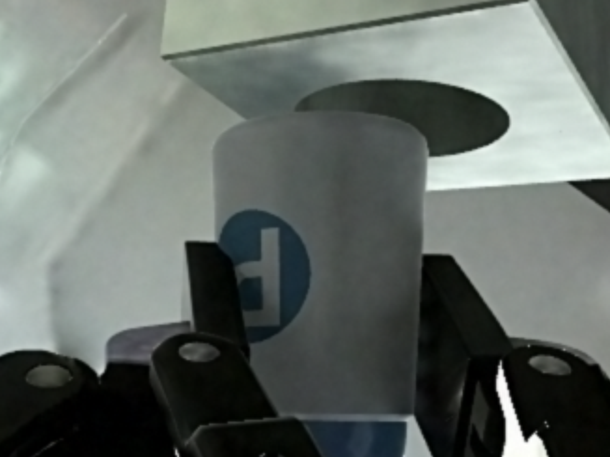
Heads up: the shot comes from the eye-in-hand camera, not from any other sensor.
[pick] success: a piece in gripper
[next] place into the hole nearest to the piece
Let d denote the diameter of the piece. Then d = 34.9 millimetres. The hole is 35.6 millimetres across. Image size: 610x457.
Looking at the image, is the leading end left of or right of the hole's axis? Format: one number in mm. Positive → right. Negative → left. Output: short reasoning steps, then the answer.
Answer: Leading end at [318, 136], hole at [399, 122]
Gap along the axis ≈ 5.5 mm
Pushed straight in, it lands at [320, 103]
Its miss has a component of 79.5 px left
Scale that way ≈ 6.11 px/mm
Offset = 79.5 / 6.11 = 13.0 mm
=> -13.0

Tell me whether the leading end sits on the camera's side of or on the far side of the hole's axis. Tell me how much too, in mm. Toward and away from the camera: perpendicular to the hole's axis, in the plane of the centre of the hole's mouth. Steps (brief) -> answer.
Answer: Leading end at [318, 136], hole at [399, 122]
Gap along the axis ≈ 5.5 mm
Pushed straight in, it lands at [320, 103]
Its miss has a component of 14.0 px towards the camera
Scale that way ≈ 2.26 px/mm
Offset = 14.0 / 2.26 = 6.2 mm
=> Camera's side, 6.2 mm

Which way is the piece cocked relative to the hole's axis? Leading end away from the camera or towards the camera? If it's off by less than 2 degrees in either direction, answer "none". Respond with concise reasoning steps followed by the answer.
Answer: If it were straight, the piece would be seen about 70° from end-on
It's seen about 75° from end-on
Its back end leans 75 - 70 = 5° away from the camera, so its leading end points towards the camera
=> Towards

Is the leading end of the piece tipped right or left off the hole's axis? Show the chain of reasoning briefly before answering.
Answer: Leading end at [318, 136]
30 mm back along its center line: [317, 320]
If it were straight, that would be at [301, 317]
The difference has a component of 15.3 px right
At about 6.34 px/mm, that's 15.3 / 6.34 = 2.4 mm
Its back end leans asin(2.4 / 30) = 5° that way, so its leading end points left
=> Left

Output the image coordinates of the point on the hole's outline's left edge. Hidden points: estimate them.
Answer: [292, 116]

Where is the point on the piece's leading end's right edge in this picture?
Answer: [425, 133]

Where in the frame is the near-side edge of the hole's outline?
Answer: [407, 79]

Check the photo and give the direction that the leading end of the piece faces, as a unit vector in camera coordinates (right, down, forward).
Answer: [0.01, -1.00, 0.09]

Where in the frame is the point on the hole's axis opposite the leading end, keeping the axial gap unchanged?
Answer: [396, 153]

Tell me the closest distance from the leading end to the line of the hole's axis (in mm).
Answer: 14.4 mm
